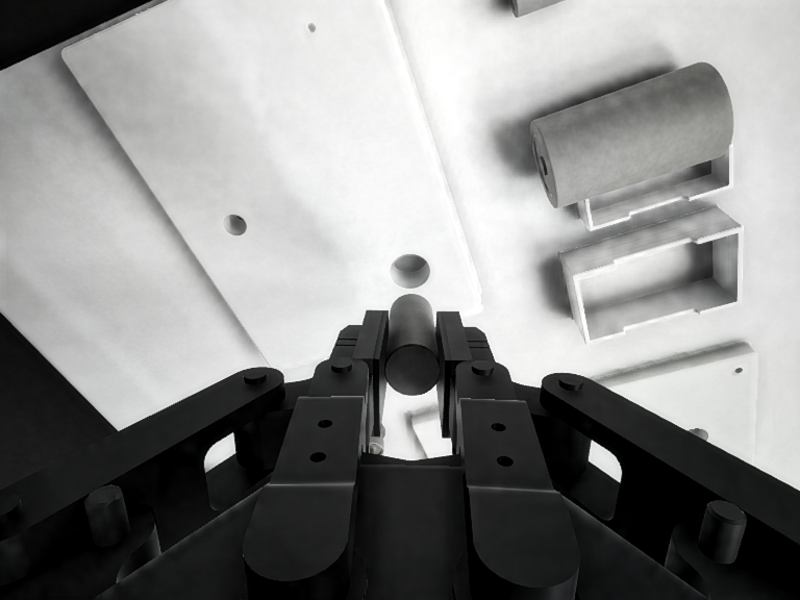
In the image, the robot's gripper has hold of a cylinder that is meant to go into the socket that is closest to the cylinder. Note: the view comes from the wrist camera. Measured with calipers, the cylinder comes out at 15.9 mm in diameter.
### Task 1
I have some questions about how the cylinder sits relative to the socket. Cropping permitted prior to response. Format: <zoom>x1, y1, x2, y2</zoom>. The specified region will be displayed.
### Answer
<zoom>240, 210, 530, 500</zoom>
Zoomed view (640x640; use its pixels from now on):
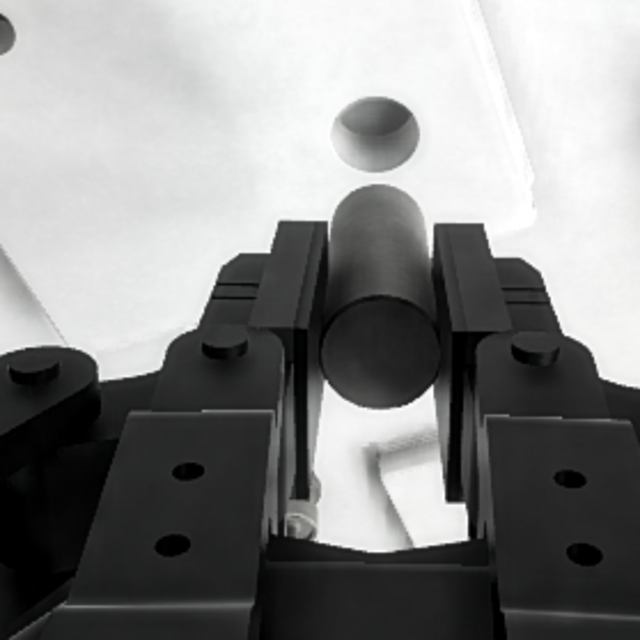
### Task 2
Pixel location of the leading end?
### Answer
(378, 228)
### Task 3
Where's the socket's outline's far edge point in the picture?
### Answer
(376, 173)
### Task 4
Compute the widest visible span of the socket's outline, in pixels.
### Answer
88 px
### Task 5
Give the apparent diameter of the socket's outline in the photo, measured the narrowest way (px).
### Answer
75 px
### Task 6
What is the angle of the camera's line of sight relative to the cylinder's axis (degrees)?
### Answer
19°
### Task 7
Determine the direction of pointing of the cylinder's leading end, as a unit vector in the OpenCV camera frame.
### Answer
[0.01, -0.30, 0.95]
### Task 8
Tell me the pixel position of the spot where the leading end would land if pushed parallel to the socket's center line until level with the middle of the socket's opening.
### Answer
(374, 135)
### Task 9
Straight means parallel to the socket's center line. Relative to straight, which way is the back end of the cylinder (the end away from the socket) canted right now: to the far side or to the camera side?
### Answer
Camera side
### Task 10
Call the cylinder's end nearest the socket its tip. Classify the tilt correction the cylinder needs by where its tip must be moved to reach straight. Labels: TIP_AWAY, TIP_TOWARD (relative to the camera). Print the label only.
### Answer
TIP_TOWARD
